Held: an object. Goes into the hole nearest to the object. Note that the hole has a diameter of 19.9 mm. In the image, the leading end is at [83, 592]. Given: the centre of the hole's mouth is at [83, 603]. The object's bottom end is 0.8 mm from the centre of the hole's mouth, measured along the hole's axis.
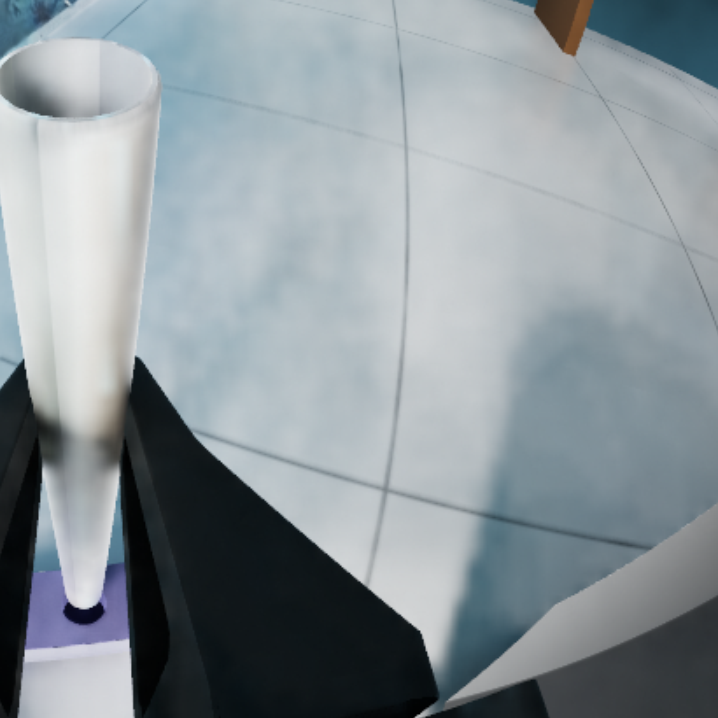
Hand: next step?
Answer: Tilt the object's rear end 4° up in the image, pivoting on its leading end. Shift the object 5.4 mm down in the image. Then push it straight in.
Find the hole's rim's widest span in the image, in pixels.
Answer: 46 px
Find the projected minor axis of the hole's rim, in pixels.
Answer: 41 px
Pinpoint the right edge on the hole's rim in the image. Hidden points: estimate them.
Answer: [106, 603]
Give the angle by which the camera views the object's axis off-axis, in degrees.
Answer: 9°
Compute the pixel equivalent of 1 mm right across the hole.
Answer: 2.3
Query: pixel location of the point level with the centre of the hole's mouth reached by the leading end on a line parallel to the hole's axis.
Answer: [83, 592]
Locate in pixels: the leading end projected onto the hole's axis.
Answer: [83, 603]
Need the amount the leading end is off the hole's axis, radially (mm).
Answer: 5.4 mm
